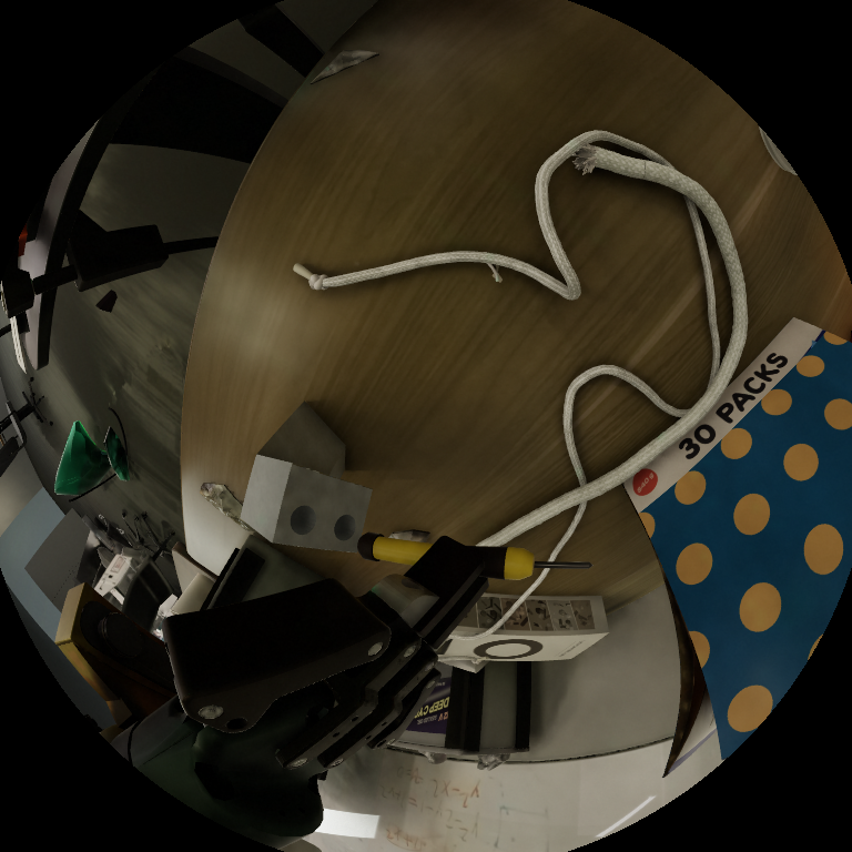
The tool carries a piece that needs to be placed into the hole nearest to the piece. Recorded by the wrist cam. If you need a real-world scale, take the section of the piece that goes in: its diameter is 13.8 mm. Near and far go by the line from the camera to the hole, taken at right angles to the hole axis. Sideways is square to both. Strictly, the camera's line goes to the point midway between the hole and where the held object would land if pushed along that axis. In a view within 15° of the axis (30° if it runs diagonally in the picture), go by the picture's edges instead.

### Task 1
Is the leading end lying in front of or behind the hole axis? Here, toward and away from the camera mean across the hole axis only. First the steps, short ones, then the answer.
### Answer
Leading end at (363, 544), hole at (345, 527)
Gap along the axis ≈ 22.8 mm
Pushed straight in, it lands at (335, 533)
Its miss has a component of 7.1 px toward the viewer
Scale that way ≈ 1.4 px/mm
Offset = 7.1 / 1.4 = 5.1 mm
Answer: In front

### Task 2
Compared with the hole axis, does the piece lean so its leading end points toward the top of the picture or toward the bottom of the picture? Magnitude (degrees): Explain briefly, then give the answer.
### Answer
Leading end at (363, 544)
50 mm back along its center line: (462, 559)
If it were straight, that would be at (449, 576)
The difference has a component of 20.3 px toward the top of the picture
At about 2.41 px/mm, that's 20.3 / 2.41 = 8.4 mm
Its back end leans asin(8.4 / 50) = 10° that way, so its leading end points toward the bottom of the picture
Answer: 10° down

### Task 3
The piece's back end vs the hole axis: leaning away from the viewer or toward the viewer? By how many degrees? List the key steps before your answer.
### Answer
If it were straight, the piece would be seen about 45° from end-on
It's seen about 57° from end-on
Its back end leans 57 - 45 = 12° away from the viewer, so its leading end points toward the viewer
Answer: 12° away

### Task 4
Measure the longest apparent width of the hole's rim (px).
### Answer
27

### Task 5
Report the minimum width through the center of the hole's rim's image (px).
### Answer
21

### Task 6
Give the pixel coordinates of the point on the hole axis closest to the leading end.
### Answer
(373, 538)
